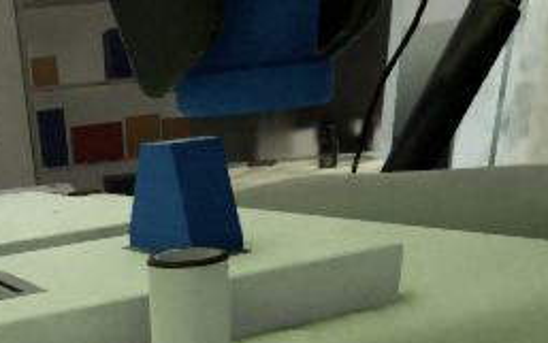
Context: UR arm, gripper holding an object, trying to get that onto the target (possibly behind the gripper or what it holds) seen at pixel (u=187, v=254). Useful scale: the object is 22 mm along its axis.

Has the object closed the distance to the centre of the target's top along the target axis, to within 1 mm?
No
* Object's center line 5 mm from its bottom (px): (253, 47)
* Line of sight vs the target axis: 80.3°
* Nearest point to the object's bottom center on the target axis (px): (183, 117)
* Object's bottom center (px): (252, 109)
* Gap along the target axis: 12.4 mm
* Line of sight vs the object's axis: 87.6°

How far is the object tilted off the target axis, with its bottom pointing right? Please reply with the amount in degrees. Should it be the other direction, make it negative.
-0.4

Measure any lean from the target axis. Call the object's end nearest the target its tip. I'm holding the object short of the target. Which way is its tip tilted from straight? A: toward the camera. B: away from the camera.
B
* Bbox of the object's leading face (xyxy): [176, 100, 333, 117]

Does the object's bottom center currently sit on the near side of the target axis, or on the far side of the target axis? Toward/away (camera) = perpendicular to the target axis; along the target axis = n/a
Far side
